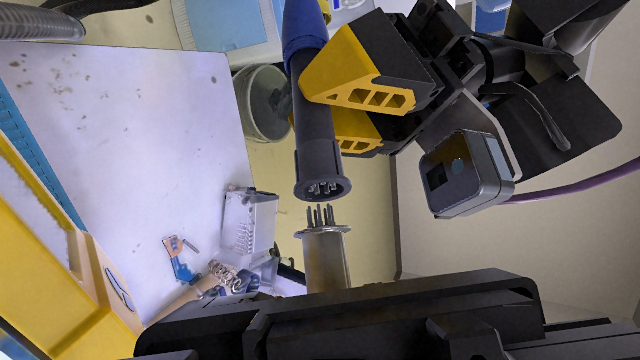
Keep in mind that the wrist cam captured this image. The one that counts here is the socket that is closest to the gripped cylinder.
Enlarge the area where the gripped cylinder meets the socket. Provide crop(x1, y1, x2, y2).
crop(240, 140, 410, 310)
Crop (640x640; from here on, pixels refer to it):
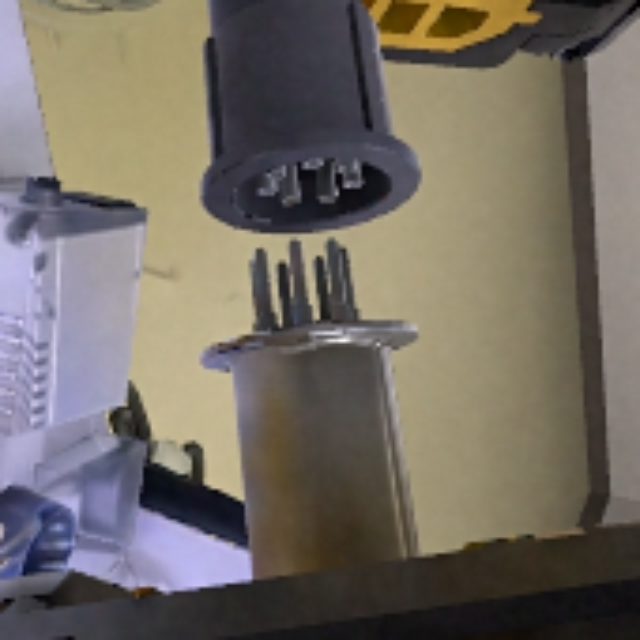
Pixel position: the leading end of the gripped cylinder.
(297,250)
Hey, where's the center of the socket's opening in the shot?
(312,194)
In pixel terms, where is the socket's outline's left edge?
(233,202)
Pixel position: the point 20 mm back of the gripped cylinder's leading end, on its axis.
(315,399)
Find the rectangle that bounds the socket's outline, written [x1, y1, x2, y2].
[234, 160, 389, 223]
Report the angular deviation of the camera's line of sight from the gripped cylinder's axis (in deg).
76
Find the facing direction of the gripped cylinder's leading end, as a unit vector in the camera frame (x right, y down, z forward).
[-0.12, -0.94, 0.33]
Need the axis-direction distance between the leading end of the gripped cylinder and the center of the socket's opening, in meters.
0.0065
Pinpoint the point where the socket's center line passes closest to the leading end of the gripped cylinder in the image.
(316,238)
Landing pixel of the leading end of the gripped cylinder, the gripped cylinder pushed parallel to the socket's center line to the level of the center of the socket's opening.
(293,206)
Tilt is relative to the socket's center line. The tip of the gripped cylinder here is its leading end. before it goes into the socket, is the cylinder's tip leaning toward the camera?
yes
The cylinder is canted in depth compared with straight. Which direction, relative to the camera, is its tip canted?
Toward the camera
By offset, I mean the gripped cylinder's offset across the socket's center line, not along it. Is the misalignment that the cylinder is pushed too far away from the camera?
Yes
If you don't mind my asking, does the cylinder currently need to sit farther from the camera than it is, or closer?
closer
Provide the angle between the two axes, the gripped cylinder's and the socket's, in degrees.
6
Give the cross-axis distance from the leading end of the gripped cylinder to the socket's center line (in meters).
0.0046
